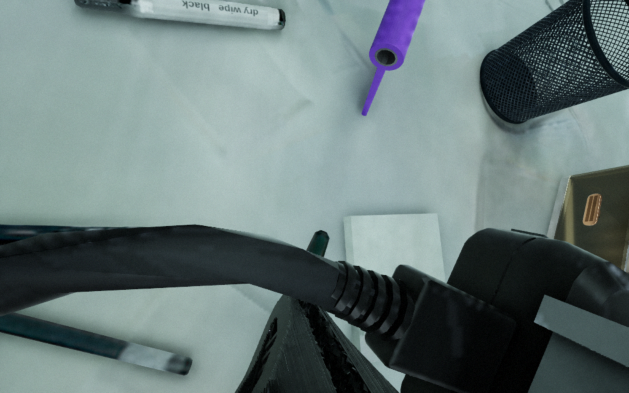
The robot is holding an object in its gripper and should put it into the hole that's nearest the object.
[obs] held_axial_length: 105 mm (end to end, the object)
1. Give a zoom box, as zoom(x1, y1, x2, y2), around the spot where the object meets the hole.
zoom(200, 10, 490, 300)
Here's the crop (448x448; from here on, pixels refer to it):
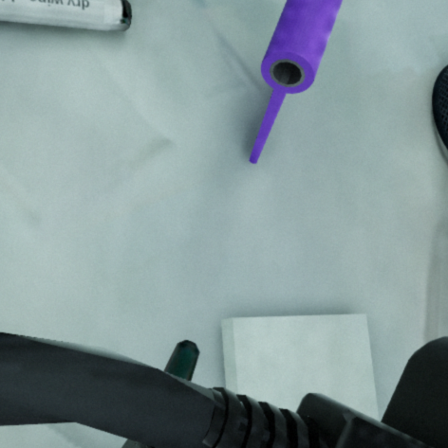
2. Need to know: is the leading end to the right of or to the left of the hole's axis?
right
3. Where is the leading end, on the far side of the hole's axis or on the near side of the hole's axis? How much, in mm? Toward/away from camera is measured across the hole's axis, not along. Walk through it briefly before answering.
Leading end at (190, 342), hole at (287, 73)
Gap along the axis ≈ 110.4 mm
Pushed straight in, it lands at (287, 85)
Its miss has a component of 11.6 px to the far side
Scale that way ≈ 1.91 px/mm
Offset = 11.6 / 1.91 = 6.1 mm
Answer: far side, 6.1 mm
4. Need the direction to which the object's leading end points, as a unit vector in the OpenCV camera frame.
[0.36, -0.88, 0.30]
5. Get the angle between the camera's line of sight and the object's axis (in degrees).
78°
